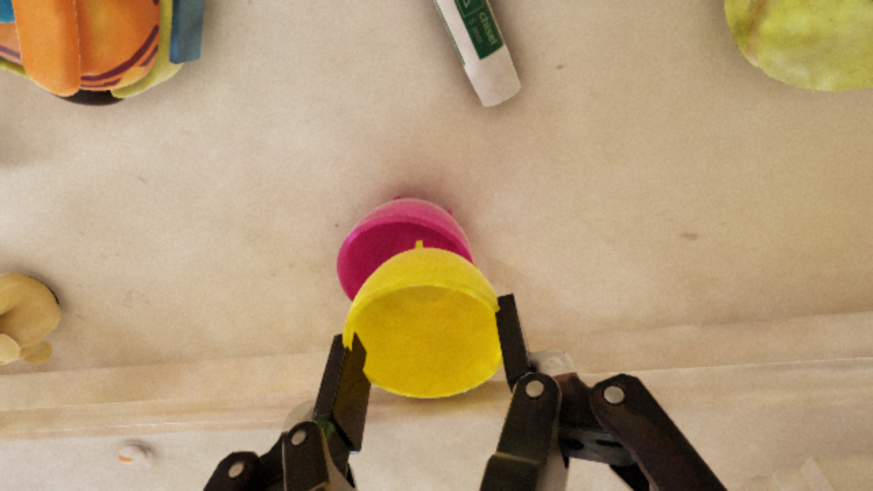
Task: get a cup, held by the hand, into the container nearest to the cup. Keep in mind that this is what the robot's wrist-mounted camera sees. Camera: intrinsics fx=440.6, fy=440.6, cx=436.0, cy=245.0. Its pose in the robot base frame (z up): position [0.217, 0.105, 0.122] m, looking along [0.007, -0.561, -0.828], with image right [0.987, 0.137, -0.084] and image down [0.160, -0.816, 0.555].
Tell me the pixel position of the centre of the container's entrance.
(405, 277)
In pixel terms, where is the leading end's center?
(427, 284)
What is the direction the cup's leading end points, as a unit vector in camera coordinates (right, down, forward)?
[0.00, -0.56, 0.83]
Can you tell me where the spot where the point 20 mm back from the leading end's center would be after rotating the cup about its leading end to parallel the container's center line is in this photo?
(422, 317)
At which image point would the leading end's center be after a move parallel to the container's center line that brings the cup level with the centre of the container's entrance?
(428, 280)
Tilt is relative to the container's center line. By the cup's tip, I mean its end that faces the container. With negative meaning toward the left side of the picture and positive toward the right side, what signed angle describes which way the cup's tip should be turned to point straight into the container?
+5°
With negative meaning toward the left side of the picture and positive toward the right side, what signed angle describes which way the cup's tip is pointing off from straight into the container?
-5°
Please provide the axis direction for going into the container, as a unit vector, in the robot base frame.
[0.00, 0.00, -1.00]
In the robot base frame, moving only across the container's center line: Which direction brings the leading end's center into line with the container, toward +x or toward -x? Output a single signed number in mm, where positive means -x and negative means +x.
10.0
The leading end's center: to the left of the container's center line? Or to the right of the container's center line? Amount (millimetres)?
9.9 mm right
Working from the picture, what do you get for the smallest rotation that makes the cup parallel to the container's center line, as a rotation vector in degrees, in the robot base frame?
[1, -5, 0]
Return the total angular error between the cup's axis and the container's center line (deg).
5
